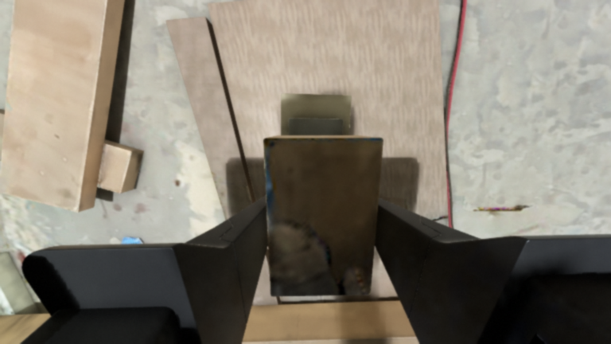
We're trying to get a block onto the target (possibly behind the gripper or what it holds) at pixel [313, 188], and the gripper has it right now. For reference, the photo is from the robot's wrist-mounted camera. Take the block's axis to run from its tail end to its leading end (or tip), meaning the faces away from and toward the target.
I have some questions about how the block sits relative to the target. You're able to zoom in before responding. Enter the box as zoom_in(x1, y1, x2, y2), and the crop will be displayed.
zoom_in(190, 70, 430, 310)
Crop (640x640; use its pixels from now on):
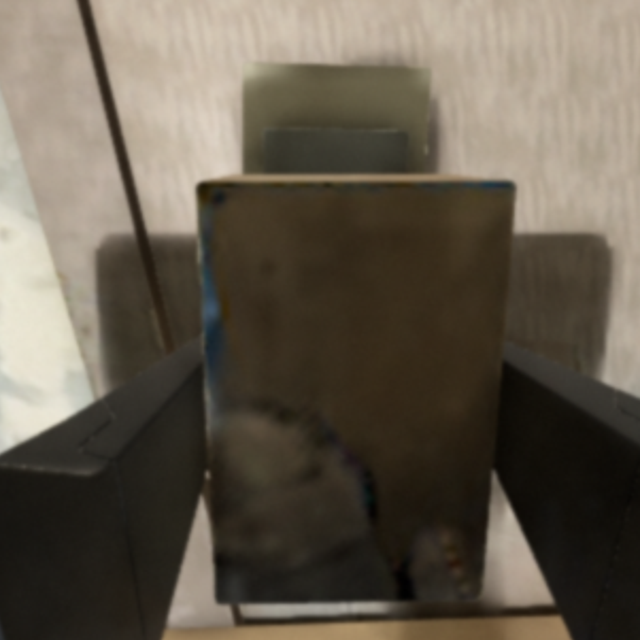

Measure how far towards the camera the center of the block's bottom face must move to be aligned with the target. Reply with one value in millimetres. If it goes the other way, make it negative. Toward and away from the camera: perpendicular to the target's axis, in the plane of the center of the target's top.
-3.0

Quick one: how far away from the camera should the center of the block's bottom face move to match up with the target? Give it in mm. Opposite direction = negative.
3.0

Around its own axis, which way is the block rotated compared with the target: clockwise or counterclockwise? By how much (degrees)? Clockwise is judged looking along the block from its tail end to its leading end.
1 deg counterclockwise

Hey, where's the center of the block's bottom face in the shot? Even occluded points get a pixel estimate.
[337, 339]

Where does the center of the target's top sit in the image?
[330, 314]

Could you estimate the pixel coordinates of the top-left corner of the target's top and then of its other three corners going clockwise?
[261, 125], [411, 129], [390, 478], [259, 476]

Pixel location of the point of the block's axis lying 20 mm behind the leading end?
[344, 372]

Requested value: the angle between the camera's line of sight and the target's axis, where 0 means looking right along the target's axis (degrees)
16

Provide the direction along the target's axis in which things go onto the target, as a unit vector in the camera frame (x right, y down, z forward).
[-0.01, -0.20, 0.98]

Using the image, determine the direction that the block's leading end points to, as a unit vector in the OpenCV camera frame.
[-0.02, -0.21, 0.98]

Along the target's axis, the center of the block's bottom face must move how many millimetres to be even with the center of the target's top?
31.7 mm

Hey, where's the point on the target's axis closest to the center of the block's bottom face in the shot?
[337, 351]

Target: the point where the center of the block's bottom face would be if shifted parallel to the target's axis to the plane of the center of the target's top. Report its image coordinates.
[330, 305]
